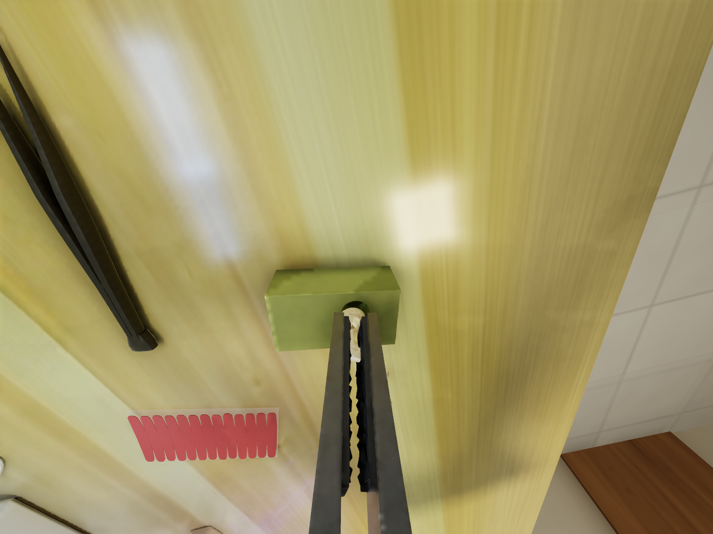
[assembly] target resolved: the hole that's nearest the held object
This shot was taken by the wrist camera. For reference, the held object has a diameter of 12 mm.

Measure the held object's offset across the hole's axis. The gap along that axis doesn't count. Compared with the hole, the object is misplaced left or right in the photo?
Left
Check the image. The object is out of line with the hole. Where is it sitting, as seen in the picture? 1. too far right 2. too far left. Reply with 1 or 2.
2
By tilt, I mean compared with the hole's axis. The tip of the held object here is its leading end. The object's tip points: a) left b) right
b
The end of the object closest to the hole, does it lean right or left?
It leans right.
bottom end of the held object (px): [352, 318]
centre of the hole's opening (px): [355, 312]
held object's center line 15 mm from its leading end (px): [353, 341]
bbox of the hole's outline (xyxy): [340, 300, 370, 324]
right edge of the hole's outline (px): [370, 311]
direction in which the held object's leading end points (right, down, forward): [-0.05, -0.43, 0.90]
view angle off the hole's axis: 38°
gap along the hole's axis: 4 mm
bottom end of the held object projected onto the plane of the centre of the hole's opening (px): [351, 312]
